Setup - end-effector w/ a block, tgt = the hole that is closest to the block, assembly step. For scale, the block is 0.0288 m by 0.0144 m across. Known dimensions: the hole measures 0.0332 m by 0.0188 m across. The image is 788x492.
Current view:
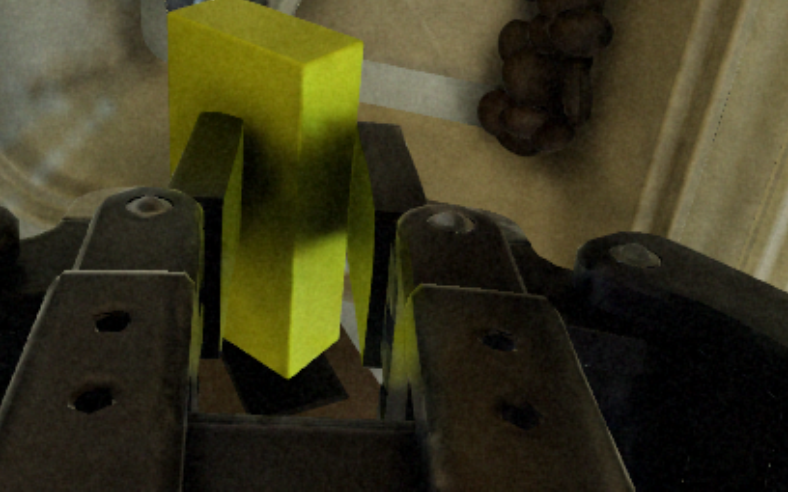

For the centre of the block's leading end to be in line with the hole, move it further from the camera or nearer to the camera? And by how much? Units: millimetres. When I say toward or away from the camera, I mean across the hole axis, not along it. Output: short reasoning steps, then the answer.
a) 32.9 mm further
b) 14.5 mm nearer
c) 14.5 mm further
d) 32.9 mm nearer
Leading end at (254,322), hole at (269,349)
Gap along the axis ≈ 20.1 mm
Pushed straight in, it lands at (252,402)
Its miss has a component of 52.9 px nearer to the camera
Scale that way ≈ 3.65 px/mm
Offset = 52.9 / 3.65 = 14.5 mm
=> c
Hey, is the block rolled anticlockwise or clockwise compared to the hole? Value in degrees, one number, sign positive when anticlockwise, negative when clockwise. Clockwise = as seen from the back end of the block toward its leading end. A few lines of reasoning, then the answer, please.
Across its leading end, its midline runs from (199,288) to (315,360)
Matched to the hole, that would run from (230,276) to (282,376)
So it's rolled about 28° anticlockwise
=> 28
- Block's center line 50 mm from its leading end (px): (262,74)
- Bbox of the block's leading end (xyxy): [171, 272, 340, 382]
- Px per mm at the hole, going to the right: 4.8
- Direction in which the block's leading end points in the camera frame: [-0.06, 0.90, 0.44]
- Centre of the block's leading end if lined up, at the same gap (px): (272,273)
